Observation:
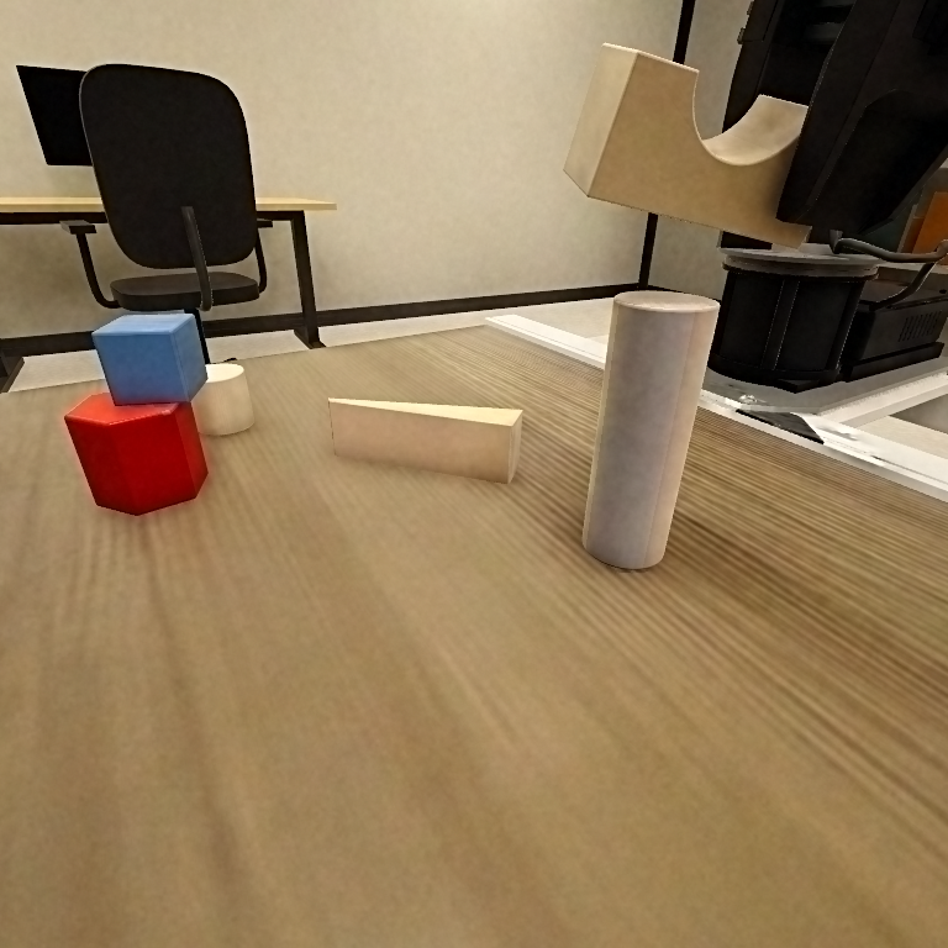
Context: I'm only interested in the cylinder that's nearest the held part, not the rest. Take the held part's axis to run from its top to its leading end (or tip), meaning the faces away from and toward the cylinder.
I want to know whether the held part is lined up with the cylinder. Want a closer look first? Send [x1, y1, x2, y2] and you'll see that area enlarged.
[450, 0, 870, 420]
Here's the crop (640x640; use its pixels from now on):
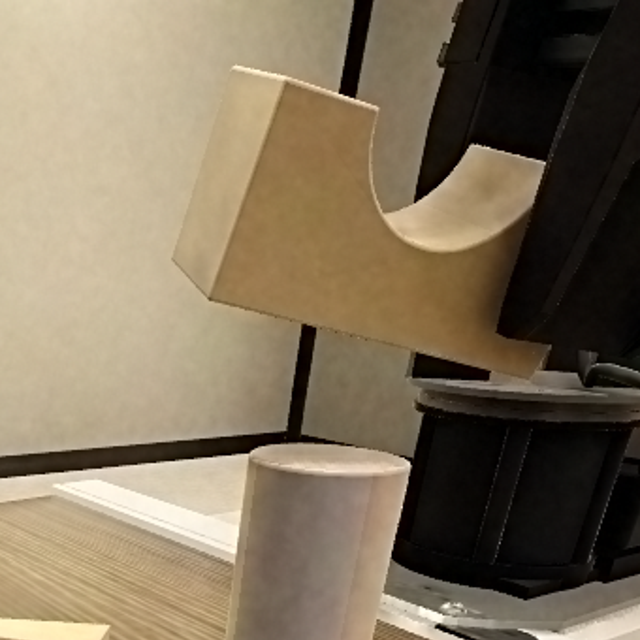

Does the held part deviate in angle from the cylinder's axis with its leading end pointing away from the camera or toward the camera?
Away

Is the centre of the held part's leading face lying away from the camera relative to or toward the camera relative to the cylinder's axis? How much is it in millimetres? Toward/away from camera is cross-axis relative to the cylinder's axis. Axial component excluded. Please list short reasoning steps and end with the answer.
Leading end at (345, 318), cylinder at (328, 454)
Gap along the axis ≈ 23.3 mm
Pushed straight on, it lands at (322, 451)
Its miss has a component of 2.3 px away from the camera
Scale that way ≈ 0.91 px/mm
Offset = 2.3 / 0.91 = 2.5 mm
Answer: 2.5 mm away

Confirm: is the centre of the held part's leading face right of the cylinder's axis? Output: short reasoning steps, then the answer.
Leading end at (345, 318), cylinder at (328, 454)
Gap along the axis ≈ 23.3 mm
Pushed straight on, it lands at (322, 451)
Its miss has a component of 6.7 px left
Scale that way ≈ 5.4 px/mm
Offset = 6.7 / 5.4 = 1.2 mm
Answer: No

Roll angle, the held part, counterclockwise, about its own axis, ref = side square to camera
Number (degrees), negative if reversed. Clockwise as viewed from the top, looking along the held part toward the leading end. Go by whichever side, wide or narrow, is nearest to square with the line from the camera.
27

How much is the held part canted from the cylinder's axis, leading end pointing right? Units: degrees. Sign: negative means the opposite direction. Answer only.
-15

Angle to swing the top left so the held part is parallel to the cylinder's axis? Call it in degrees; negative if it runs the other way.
15
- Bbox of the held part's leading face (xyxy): [170, 259, 531, 381]
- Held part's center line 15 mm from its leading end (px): (386, 226)
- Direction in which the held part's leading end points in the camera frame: [-0.23, 0.75, 0.62]
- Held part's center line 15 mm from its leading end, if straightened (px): (362, 222)
